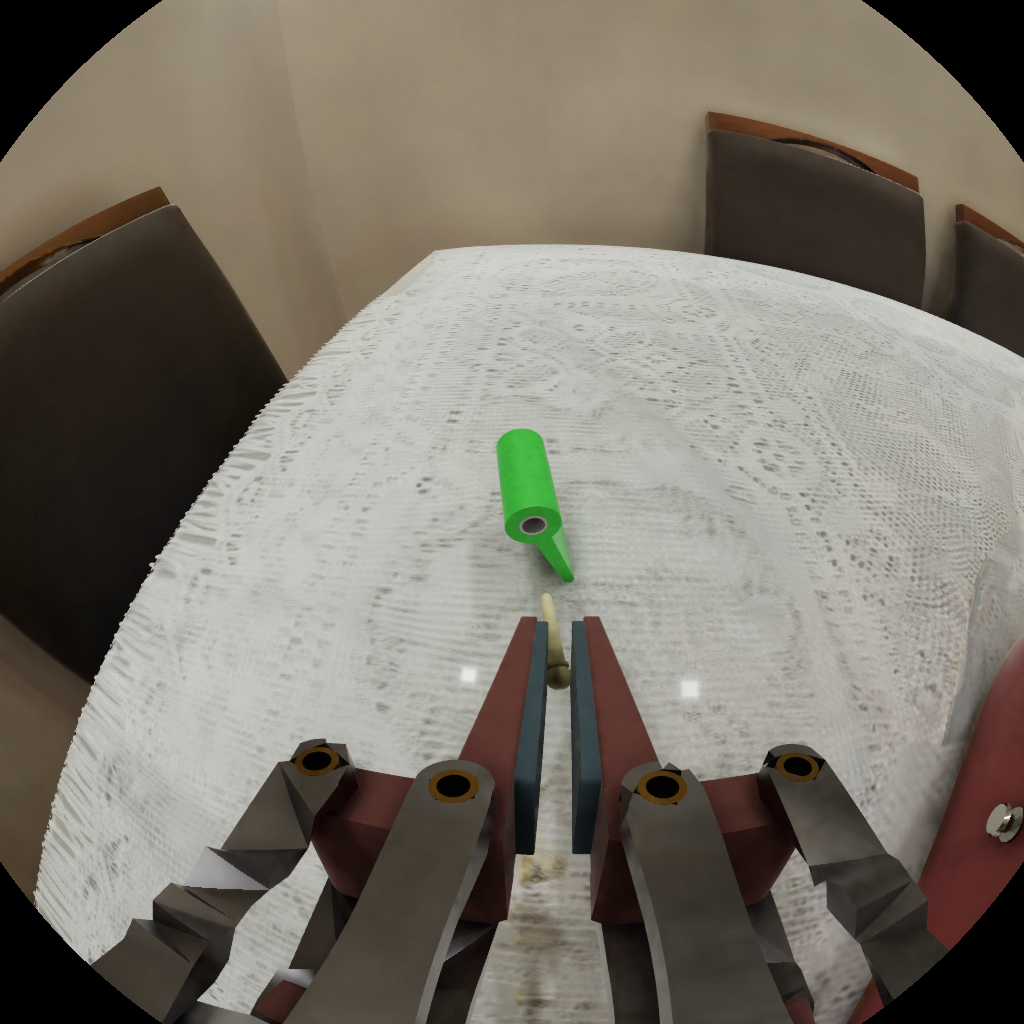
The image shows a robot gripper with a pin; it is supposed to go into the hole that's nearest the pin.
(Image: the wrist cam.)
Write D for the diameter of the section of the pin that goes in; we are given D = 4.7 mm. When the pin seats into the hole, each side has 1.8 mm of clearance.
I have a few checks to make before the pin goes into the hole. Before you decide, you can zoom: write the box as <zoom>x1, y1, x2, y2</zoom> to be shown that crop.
<zoom>370, 480, 660, 770</zoom>
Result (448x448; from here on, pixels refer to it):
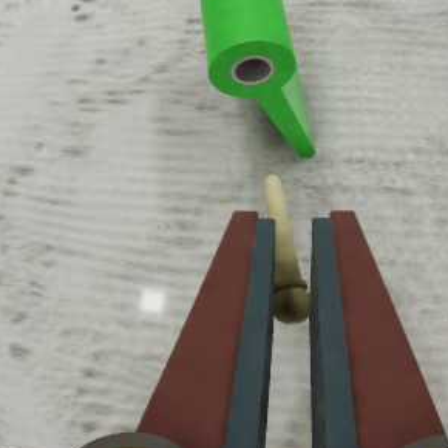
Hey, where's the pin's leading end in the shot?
(271, 178)
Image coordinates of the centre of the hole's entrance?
(252, 70)
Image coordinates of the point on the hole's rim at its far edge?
(254, 81)
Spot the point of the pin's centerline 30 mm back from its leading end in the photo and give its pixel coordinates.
(295, 322)
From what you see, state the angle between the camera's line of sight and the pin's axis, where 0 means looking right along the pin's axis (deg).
60 deg
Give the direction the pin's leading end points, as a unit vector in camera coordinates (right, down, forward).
[-0.10, -0.74, 0.67]
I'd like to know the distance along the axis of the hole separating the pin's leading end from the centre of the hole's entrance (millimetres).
29.9 mm
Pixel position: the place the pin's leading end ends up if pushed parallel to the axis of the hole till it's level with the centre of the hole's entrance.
(252, 63)
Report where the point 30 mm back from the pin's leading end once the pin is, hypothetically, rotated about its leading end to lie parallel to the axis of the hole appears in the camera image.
(294, 322)
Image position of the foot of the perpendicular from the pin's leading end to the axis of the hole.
(271, 184)
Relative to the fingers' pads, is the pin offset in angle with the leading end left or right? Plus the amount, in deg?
Left, 10 deg
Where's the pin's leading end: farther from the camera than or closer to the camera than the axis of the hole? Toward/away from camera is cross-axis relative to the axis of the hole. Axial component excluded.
Closer
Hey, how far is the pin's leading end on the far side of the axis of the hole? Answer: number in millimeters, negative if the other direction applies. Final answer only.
-2.5
